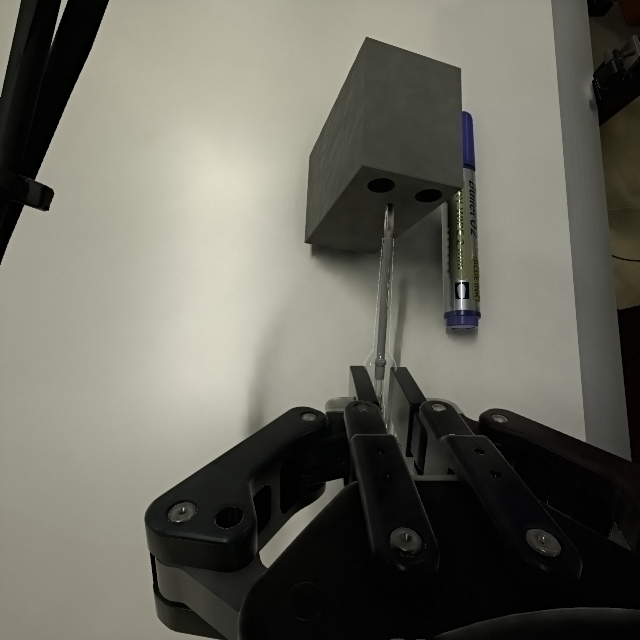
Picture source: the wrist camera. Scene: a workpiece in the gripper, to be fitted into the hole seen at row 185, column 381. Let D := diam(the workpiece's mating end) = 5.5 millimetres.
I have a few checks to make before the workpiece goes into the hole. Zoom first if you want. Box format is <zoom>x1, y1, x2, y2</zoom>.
<zoom>320, 160, 470, 310</zoom>
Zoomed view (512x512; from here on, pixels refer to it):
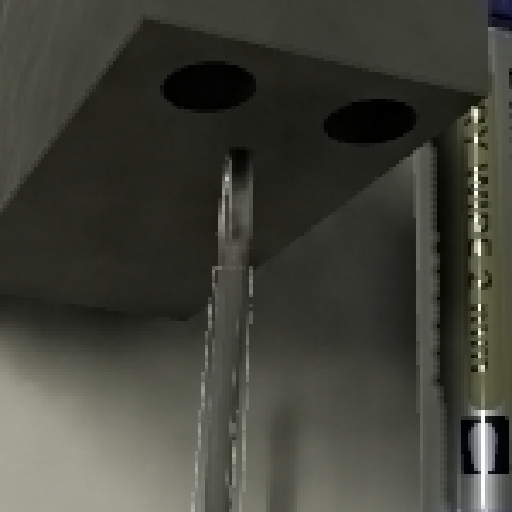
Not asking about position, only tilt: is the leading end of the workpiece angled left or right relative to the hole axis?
Right
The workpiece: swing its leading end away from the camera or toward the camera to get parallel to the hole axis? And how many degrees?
Away, 20 degrees
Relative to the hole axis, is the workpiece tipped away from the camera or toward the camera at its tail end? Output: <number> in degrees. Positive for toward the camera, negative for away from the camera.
-20
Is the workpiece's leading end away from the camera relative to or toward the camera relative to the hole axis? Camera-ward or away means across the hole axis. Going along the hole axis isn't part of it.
Away
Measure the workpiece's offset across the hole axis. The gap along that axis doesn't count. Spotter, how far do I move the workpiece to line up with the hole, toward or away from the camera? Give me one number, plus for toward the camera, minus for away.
+6.7 mm
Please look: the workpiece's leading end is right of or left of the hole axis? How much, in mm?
Right, 3.7 mm
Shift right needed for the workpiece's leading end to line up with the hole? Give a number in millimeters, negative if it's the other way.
-3.7
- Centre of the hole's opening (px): [208, 88]
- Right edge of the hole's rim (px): [257, 86]
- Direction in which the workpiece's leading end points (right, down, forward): [0.03, -0.98, -0.17]
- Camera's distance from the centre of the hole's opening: 15.7 cm
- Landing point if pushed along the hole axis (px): [240, 116]
